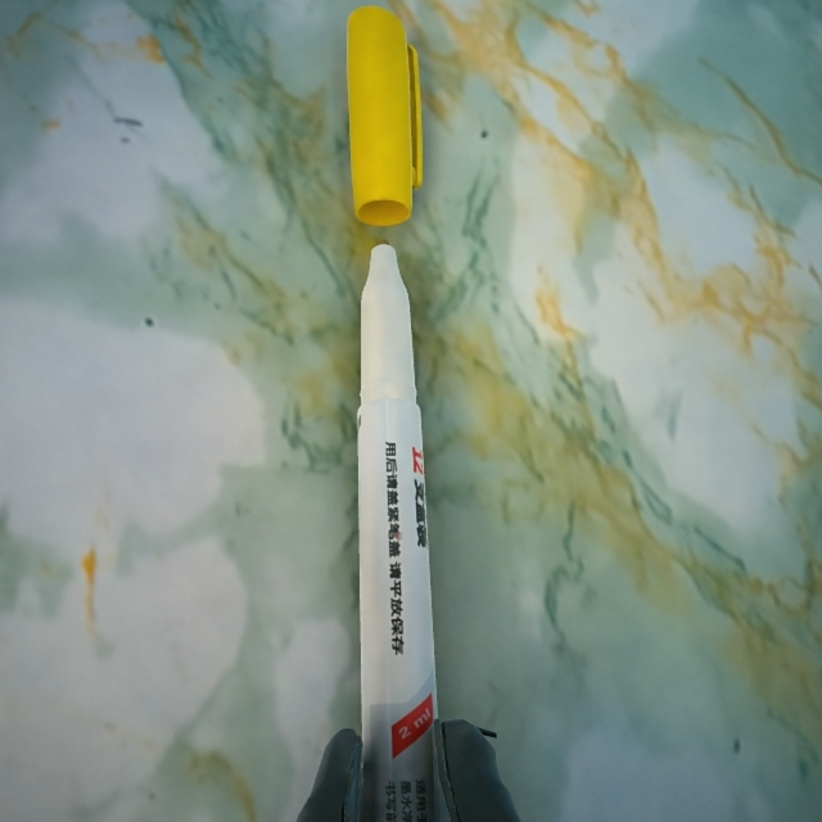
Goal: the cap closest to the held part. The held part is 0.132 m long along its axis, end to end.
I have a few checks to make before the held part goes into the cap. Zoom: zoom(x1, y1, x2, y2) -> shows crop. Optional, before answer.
zoom(170, 110, 520, 460)
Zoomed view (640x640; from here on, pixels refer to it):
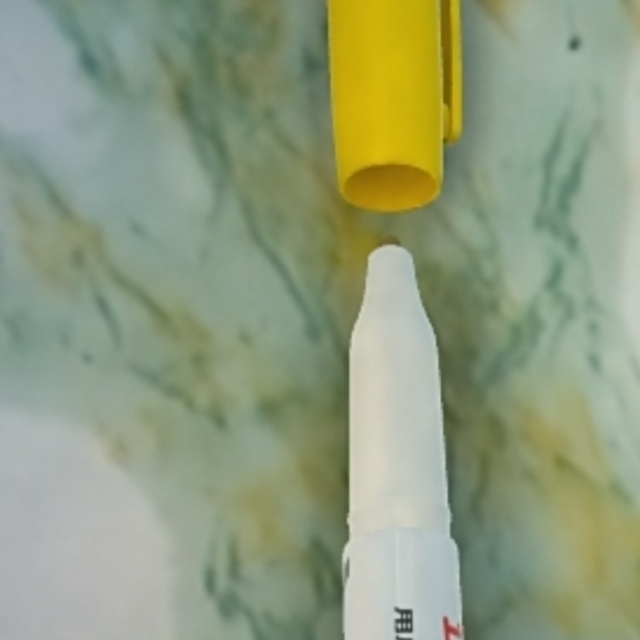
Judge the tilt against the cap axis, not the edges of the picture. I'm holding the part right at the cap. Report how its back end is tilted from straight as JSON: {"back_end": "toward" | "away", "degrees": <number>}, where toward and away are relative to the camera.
{"back_end": "toward", "degrees": 8}
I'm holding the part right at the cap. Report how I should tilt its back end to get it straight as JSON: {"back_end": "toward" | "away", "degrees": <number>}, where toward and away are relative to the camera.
{"back_end": "away", "degrees": 8}
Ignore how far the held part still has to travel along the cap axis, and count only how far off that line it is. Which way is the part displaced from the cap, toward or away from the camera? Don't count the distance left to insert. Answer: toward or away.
toward
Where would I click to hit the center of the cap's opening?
(390, 188)
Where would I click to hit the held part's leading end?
(389, 235)
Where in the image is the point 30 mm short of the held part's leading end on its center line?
(399, 521)
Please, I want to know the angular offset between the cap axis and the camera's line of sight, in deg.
61°
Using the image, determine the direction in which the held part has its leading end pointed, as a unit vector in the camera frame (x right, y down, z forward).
[-0.04, -0.92, 0.38]
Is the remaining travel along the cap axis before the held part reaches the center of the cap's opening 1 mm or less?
No
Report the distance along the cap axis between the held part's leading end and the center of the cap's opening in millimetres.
8.5 mm
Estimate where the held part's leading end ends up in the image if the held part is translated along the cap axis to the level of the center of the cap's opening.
(386, 156)
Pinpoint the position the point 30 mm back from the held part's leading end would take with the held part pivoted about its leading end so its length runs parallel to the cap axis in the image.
(400, 536)
